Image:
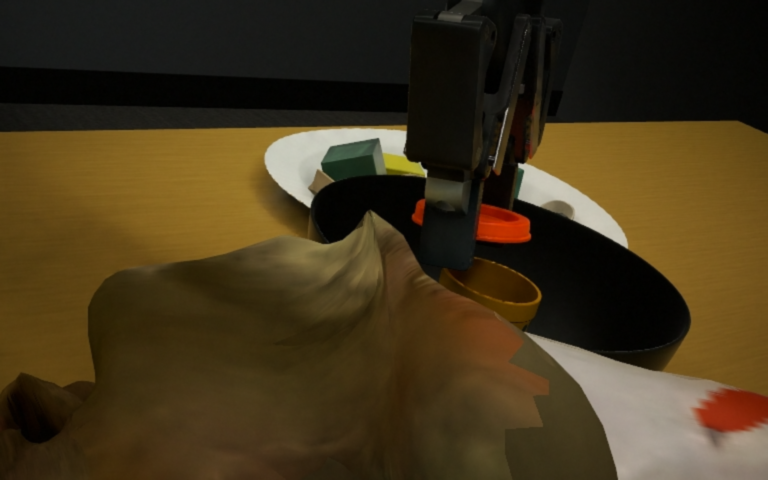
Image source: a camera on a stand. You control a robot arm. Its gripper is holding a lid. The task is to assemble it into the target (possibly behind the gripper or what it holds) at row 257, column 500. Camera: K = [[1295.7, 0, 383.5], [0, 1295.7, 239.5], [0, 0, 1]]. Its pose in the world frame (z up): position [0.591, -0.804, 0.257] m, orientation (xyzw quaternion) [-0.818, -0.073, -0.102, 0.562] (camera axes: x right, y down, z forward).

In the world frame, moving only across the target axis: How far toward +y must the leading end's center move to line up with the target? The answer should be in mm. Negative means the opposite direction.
7.0
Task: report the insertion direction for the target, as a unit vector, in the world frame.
[0.00, 0.00, -1.00]
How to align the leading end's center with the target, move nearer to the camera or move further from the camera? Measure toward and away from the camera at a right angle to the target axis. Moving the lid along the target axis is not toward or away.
further
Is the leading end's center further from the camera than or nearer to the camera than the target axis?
nearer
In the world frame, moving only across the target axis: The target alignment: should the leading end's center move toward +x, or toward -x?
+x
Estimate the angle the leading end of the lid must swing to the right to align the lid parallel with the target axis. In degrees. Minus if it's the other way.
-6.0
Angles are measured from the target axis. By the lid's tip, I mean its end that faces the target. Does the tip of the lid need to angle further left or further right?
Further left
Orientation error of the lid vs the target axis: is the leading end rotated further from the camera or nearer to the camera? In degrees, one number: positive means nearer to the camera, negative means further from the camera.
9.4
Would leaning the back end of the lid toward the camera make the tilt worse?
No
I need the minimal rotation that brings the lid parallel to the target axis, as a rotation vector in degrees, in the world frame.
[10, 4, 0]
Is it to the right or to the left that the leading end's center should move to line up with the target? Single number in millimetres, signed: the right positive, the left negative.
15.6
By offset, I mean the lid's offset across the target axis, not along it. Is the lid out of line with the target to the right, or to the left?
left
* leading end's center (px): (471, 229)
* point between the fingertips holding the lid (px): (463, 262)
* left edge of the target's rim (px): (316, 201)
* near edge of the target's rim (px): (481, 331)
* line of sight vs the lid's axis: 80.7°
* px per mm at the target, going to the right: 2.3
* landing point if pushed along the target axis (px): (463, 254)
